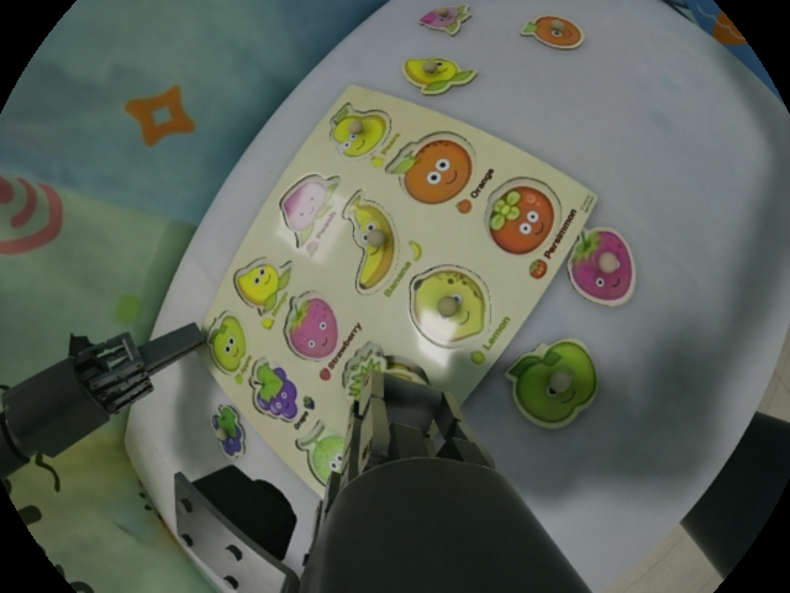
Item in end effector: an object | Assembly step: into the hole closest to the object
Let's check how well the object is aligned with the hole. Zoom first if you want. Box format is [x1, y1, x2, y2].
[340, 300, 540, 500]
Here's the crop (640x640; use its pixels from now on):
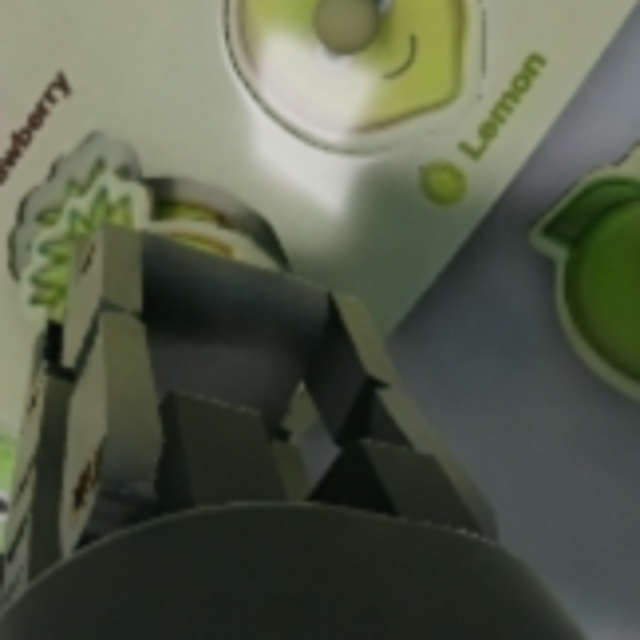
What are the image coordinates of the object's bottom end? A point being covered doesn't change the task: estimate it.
(162, 319)
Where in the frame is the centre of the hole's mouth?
(145, 278)
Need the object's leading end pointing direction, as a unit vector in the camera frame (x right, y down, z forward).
[0.40, 0.12, 0.91]
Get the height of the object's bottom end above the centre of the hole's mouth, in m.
0.0054 m
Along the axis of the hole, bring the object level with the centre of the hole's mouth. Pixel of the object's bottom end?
(171, 313)
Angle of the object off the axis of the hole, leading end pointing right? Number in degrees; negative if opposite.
5.0
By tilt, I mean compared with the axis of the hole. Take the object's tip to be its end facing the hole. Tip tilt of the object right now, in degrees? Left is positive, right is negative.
-5.0°
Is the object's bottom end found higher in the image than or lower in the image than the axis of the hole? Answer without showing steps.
Lower
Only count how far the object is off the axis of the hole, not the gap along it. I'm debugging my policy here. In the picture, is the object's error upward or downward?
Downward
